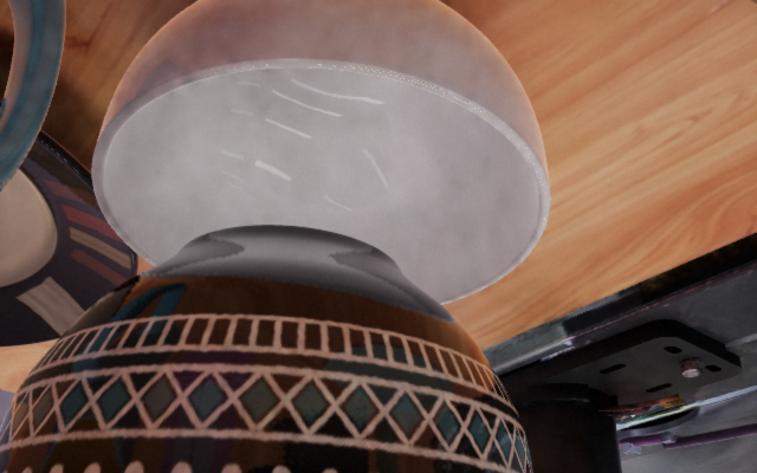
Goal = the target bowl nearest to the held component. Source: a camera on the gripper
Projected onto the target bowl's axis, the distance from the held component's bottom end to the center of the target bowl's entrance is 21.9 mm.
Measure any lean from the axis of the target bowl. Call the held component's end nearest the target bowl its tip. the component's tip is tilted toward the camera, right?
yes
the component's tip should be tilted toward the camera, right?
no
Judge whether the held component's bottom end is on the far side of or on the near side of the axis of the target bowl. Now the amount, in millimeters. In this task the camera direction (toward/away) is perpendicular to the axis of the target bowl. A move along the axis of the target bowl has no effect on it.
10 mm to the near side
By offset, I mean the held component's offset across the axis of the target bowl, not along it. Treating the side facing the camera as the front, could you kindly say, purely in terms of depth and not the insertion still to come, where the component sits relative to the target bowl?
In front of it
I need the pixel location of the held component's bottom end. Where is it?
(290, 272)
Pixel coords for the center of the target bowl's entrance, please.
(322, 220)
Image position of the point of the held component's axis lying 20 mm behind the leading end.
(283, 353)
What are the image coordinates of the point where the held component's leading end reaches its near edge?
(293, 222)
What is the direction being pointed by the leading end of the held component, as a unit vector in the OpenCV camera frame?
[0.04, -0.90, 0.43]
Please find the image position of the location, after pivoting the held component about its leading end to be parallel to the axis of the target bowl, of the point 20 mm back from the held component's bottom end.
(282, 350)
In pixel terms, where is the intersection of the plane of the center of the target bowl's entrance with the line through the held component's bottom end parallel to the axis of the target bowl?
(298, 197)
